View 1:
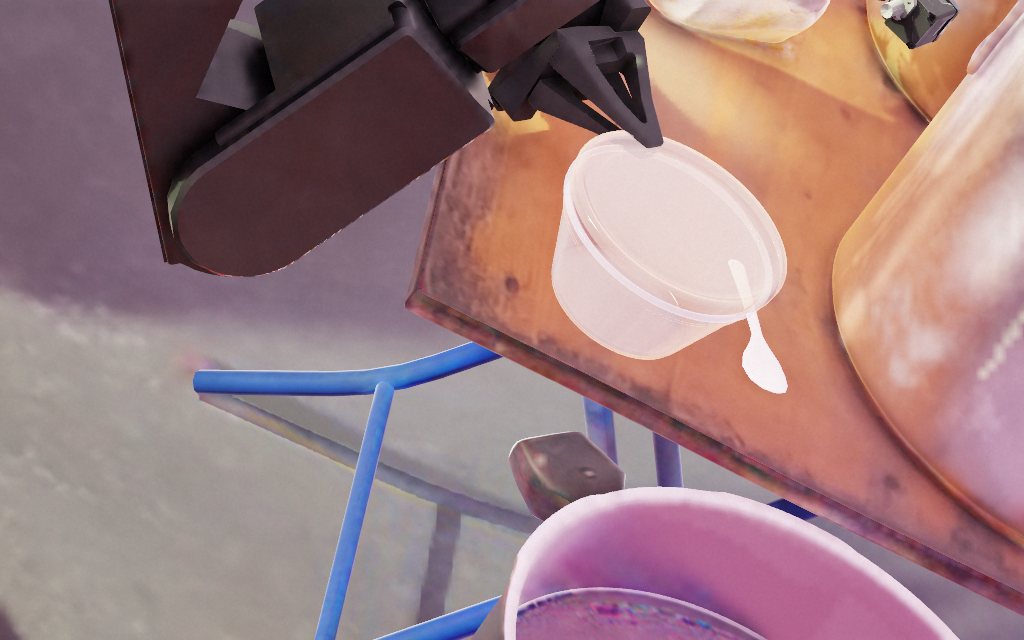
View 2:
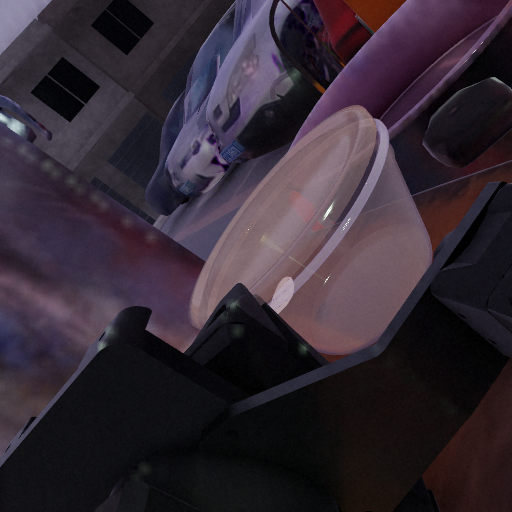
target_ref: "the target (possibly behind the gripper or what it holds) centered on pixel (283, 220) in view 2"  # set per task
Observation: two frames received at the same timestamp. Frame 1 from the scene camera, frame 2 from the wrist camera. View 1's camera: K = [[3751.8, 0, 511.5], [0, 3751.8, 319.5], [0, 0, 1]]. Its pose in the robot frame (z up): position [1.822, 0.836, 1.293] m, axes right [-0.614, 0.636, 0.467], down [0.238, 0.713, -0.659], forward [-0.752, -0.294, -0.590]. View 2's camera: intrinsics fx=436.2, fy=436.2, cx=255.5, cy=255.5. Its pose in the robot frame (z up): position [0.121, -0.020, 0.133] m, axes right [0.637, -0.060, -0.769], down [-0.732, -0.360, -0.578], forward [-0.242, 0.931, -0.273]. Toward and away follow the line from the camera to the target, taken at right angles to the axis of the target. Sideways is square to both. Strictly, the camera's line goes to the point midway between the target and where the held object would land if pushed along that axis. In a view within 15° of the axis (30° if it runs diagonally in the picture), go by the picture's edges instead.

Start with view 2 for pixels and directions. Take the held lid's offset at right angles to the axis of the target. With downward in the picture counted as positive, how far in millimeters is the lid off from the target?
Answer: +2.3 mm
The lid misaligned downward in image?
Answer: Yes
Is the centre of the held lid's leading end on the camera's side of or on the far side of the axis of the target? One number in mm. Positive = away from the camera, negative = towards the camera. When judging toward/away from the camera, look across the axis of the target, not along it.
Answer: 0.6
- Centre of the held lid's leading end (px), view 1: [676, 225]
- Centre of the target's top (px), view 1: [670, 230]
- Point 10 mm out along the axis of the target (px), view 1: [679, 218]
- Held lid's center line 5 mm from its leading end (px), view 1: [680, 220]
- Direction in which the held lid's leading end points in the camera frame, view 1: [-0.46, 0.67, 0.59]
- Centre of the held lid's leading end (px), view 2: [276, 220]
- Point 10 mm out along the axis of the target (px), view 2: [270, 209]
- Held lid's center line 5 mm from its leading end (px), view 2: [269, 214]
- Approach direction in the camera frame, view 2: [0.77, 0.58, 0.27]
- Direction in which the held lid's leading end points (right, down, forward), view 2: [0.77, 0.57, 0.28]
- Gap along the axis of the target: 3.3 mm
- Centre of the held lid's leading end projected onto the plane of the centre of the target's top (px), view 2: [281, 224]
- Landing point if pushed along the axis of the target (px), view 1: [673, 229]
